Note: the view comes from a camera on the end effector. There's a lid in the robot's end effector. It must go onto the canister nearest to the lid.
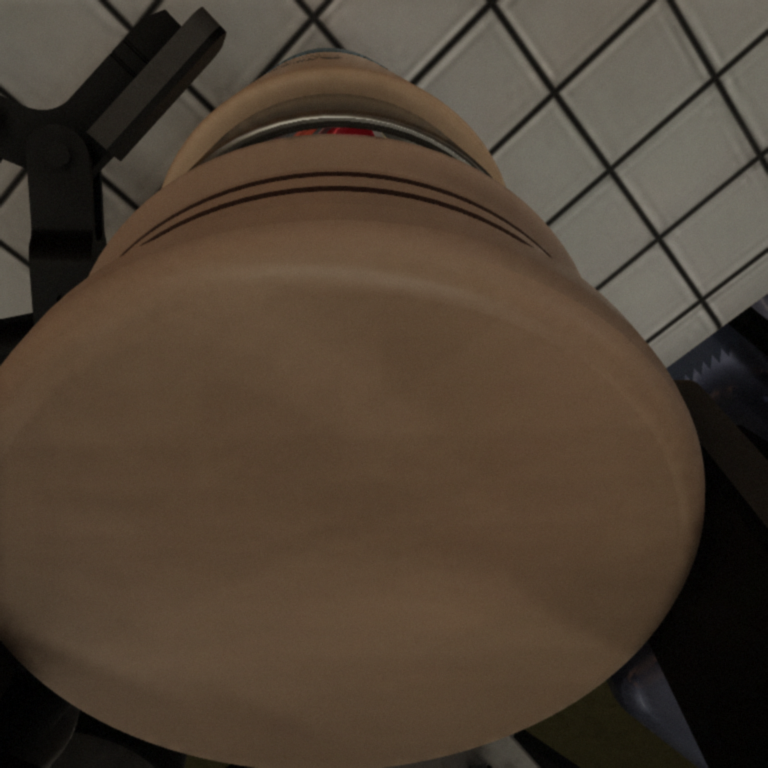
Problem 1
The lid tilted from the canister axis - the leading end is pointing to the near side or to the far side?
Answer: near side

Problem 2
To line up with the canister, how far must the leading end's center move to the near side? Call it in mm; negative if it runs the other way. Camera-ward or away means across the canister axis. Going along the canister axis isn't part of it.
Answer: 4

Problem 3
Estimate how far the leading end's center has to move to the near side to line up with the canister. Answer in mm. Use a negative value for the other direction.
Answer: 4

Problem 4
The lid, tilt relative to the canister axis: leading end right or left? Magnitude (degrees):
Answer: 1 degree right

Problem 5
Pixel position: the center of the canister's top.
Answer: [342, 326]

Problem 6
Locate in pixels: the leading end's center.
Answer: [342, 399]

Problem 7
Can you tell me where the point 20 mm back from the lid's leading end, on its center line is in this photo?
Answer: [343, 510]

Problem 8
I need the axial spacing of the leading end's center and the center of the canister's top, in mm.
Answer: 13

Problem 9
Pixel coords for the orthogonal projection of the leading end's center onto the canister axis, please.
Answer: [345, 368]

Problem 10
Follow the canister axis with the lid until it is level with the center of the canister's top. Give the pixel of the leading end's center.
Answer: [340, 354]
